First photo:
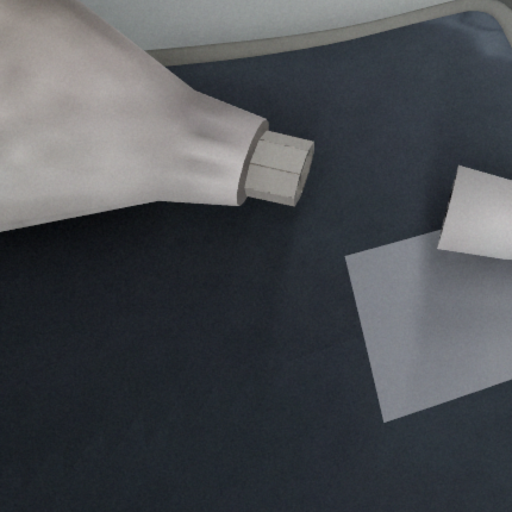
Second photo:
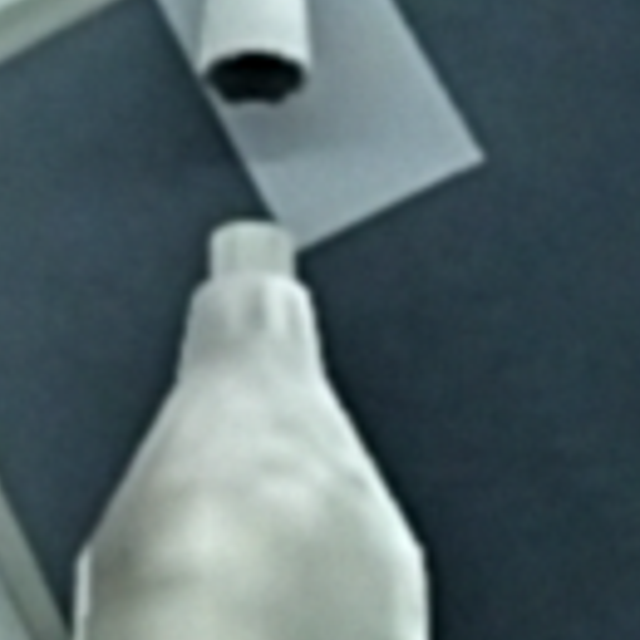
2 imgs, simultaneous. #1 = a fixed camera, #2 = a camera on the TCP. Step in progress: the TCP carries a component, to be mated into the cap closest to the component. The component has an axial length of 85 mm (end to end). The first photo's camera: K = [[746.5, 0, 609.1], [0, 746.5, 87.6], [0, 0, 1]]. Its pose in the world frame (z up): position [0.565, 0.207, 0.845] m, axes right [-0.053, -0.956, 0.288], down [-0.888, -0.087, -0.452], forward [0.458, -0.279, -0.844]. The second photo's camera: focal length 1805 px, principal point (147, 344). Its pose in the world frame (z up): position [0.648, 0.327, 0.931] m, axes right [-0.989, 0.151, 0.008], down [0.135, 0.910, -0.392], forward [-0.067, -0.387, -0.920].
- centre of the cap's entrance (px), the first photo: (447, 206)
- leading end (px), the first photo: (304, 173)
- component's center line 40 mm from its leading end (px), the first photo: (58, 118)
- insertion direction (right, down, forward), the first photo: [0.95, 0.25, 0.19]
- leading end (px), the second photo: (251, 241)
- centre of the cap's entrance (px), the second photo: (255, 78)
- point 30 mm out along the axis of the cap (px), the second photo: (253, 267)
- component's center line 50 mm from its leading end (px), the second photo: (251, 591)
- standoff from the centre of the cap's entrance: 26.1 mm
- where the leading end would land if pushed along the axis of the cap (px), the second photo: (253, 78)
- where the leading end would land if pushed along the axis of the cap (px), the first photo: (448, 205)
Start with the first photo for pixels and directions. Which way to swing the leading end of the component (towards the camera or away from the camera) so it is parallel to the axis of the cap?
towards
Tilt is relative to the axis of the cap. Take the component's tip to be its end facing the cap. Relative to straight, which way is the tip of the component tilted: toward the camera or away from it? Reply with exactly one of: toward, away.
away
